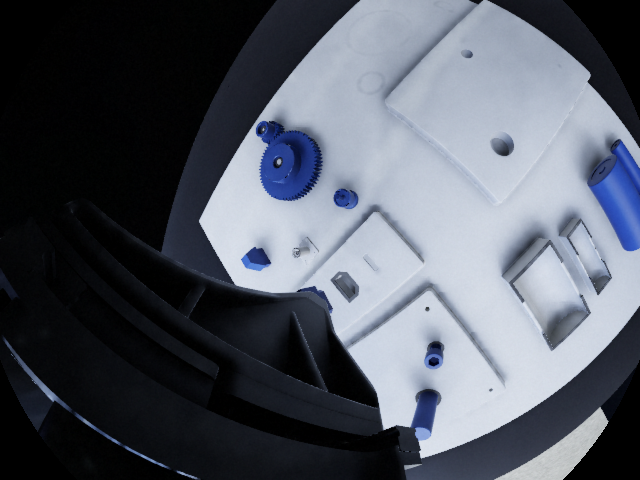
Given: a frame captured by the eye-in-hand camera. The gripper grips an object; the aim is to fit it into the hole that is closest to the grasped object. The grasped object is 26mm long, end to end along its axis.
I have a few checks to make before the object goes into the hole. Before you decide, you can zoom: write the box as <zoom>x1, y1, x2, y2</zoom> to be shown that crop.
<zoom>290, 250, 390, 350</zoom>
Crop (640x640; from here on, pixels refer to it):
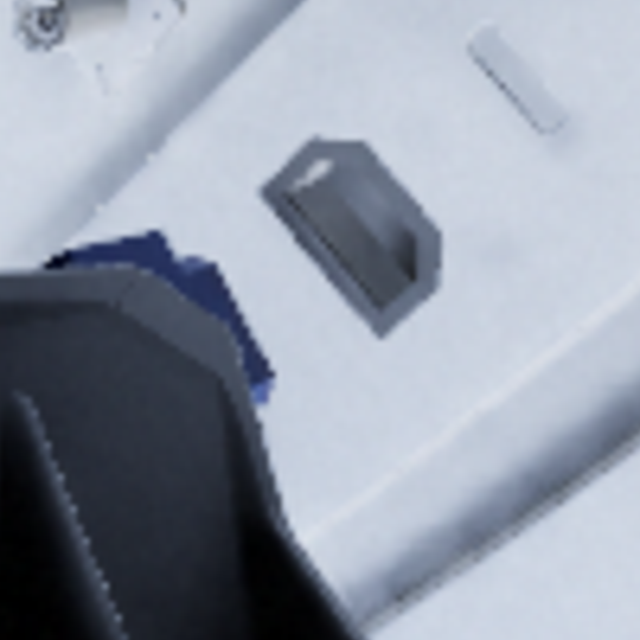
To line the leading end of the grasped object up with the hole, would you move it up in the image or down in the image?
up
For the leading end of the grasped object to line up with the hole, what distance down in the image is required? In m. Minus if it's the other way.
-0.0023
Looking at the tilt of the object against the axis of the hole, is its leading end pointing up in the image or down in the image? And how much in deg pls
7.6° down
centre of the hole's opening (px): (357, 228)
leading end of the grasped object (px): (214, 337)
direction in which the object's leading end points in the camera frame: [0.47, 0.06, 0.88]
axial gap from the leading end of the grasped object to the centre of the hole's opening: 0.0356 m
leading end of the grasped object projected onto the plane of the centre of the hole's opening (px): (359, 247)
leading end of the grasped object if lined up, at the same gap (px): (212, 315)
